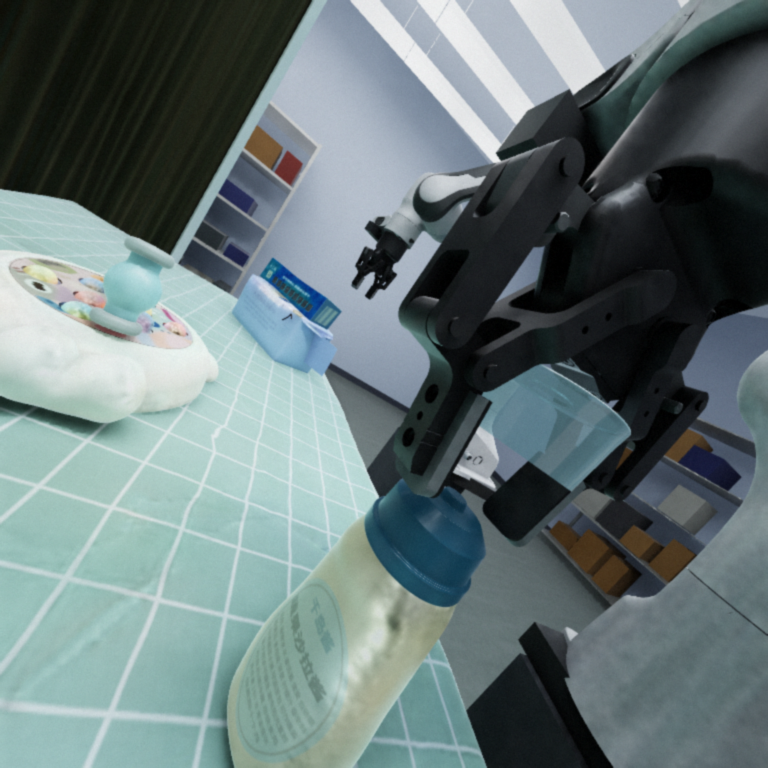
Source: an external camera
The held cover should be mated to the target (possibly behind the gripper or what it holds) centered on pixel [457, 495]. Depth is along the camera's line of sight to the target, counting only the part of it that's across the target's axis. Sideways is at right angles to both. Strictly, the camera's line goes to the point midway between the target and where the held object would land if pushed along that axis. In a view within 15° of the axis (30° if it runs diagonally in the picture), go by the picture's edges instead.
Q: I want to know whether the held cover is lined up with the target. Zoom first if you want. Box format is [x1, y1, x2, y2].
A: [380, 340, 600, 560]
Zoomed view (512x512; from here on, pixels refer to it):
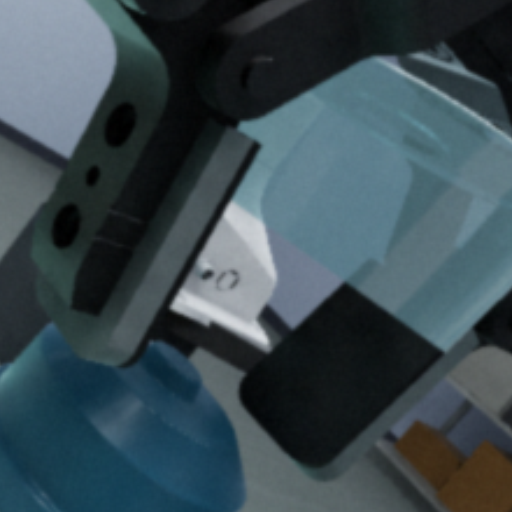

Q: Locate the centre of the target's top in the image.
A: x=180, y=361

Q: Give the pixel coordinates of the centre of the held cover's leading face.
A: x=301, y=251

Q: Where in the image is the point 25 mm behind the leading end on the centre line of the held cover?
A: x=397, y=123

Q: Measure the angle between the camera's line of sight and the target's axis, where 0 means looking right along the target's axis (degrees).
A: 74.1°

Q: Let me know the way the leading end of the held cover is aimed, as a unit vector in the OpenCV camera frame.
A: [-0.58, 0.81, 0.06]

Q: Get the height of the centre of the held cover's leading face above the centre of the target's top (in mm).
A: 27.9 mm

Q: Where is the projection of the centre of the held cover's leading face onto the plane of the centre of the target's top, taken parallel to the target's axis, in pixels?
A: x=194, y=381

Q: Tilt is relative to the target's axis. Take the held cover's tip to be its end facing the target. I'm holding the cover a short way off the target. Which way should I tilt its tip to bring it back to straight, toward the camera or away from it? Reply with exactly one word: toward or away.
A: away

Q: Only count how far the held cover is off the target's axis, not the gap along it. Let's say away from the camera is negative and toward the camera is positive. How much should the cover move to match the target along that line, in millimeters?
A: -3.5 mm

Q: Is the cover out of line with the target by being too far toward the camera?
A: Yes

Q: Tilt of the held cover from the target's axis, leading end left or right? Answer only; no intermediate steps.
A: right
